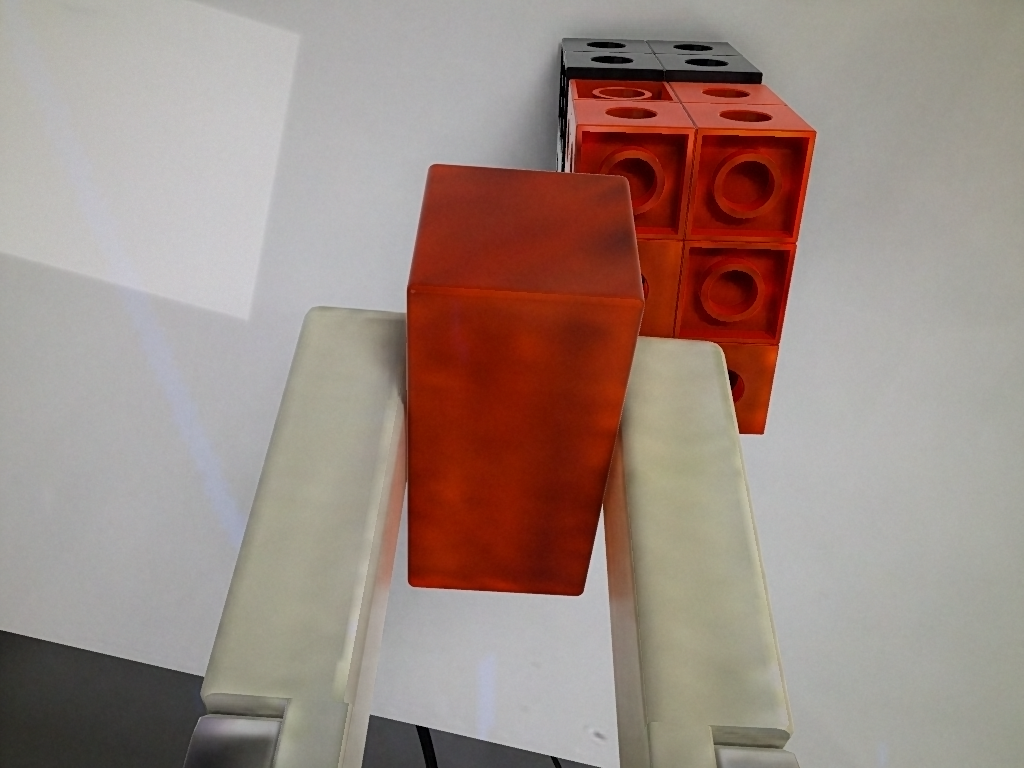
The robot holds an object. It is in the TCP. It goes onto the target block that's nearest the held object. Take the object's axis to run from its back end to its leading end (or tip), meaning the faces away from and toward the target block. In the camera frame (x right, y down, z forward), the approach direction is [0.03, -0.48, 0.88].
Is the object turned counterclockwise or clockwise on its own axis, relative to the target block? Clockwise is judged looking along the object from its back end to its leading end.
Clockwise

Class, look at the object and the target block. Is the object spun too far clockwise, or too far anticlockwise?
clockwise
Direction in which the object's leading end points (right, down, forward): [0.02, -0.67, 0.74]
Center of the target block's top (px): (677, 292)
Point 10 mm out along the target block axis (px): (685, 316)
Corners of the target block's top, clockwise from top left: (574, 122), (820, 129), (765, 437), (558, 430)

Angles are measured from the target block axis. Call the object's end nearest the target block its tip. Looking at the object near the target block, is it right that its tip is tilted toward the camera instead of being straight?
Yes
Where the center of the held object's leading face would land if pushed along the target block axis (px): (515, 296)

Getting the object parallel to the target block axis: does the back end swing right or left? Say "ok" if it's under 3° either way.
ok

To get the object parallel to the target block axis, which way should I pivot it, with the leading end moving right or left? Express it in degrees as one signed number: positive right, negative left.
-2.3

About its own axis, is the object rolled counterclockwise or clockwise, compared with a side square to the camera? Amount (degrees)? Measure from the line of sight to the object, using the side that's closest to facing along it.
Clockwise, 2.7°
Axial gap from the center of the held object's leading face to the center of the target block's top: 15.2 mm
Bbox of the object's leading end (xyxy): [423, 159, 629, 465]
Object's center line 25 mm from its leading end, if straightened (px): (508, 411)
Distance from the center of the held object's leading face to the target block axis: 28.3 mm
